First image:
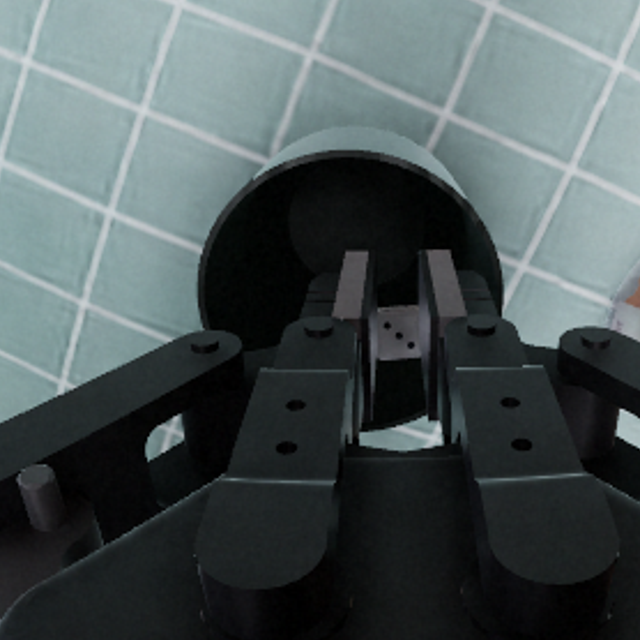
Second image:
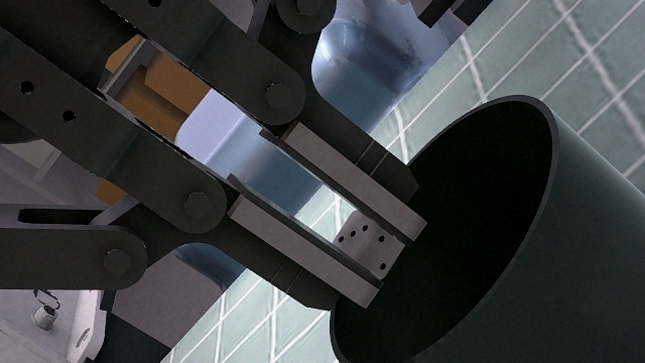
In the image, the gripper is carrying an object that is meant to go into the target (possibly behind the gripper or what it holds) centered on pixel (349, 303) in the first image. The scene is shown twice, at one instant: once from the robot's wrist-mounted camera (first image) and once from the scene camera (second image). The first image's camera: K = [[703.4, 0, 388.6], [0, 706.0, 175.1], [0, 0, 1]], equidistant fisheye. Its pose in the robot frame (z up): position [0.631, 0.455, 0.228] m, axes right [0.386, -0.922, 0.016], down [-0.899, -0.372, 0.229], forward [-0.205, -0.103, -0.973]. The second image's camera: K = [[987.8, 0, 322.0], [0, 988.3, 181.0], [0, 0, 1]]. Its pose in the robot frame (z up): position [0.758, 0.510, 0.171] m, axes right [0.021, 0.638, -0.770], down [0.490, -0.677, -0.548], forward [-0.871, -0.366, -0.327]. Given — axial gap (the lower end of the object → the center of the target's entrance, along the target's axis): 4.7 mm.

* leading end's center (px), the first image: (398, 328)
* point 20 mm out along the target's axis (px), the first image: (346, 339)
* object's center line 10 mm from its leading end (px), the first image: (399, 334)
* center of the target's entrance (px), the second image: (434, 229)
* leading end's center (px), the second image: (383, 255)
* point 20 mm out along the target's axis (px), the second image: (369, 182)
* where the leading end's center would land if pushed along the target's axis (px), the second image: (397, 265)
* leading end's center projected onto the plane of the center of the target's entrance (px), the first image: (397, 320)
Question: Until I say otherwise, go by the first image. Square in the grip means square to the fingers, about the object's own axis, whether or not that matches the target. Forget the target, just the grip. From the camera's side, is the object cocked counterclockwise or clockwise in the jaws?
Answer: counterclockwise
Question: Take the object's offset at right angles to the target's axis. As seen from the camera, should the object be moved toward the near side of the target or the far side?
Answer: near
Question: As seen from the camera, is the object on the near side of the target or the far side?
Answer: far
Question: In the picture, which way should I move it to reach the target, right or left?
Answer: left
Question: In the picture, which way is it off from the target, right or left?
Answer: right
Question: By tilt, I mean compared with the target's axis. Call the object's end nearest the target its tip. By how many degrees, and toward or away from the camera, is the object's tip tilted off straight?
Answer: 17.8 degrees, away from the camera.
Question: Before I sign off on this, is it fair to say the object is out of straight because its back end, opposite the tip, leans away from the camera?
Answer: No
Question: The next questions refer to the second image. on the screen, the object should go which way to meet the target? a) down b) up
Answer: b
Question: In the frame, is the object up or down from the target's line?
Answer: It's down from the line in the frame.
